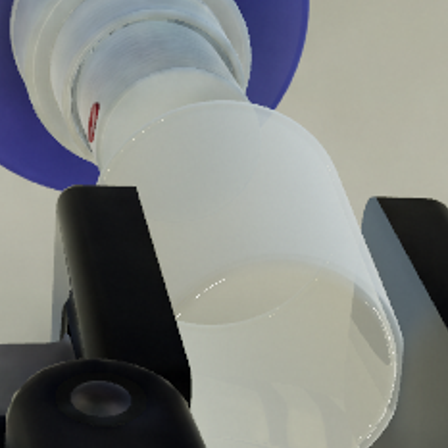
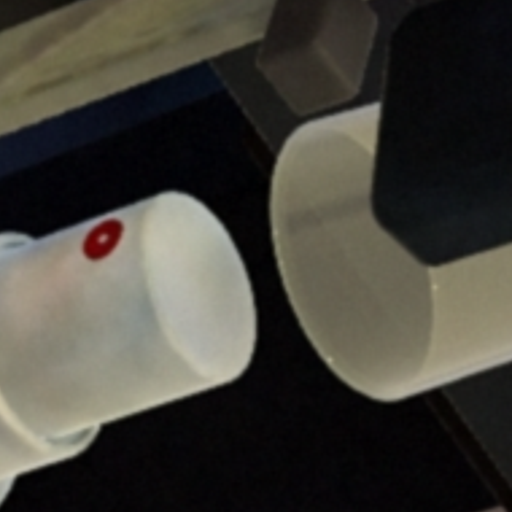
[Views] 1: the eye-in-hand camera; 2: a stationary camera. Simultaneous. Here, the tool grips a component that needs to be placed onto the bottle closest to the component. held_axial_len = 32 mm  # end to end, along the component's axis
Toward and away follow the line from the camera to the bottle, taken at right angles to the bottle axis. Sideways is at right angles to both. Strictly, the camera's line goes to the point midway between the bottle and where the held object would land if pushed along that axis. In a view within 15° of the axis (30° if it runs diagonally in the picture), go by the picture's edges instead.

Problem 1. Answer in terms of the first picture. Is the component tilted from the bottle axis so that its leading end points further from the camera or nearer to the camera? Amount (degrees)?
nearer, 2 deg
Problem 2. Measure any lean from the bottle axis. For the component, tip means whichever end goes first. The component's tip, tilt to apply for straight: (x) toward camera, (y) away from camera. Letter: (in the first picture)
y
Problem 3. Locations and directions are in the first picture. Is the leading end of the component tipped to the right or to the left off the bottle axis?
right
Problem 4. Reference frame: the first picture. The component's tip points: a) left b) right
b
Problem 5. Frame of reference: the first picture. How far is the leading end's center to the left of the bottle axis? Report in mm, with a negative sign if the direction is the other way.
0
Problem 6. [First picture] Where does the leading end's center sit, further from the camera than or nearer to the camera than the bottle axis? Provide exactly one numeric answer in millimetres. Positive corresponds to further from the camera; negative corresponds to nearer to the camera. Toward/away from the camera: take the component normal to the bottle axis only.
2
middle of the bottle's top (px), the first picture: [179, 148]
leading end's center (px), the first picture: [216, 217]
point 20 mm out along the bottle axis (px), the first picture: [212, 219]
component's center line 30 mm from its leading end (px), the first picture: [271, 369]
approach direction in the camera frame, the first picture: [0.00, -0.29, 0.96]
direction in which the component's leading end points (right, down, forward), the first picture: [0.02, -0.33, 0.94]
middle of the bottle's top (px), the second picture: [203, 284]
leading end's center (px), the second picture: [355, 259]
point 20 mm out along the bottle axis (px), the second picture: [398, 216]
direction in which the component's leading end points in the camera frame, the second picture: [-0.75, 0.30, 0.59]
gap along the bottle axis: 15 mm
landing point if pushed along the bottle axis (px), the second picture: [210, 309]
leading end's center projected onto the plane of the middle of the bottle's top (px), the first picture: [191, 164]
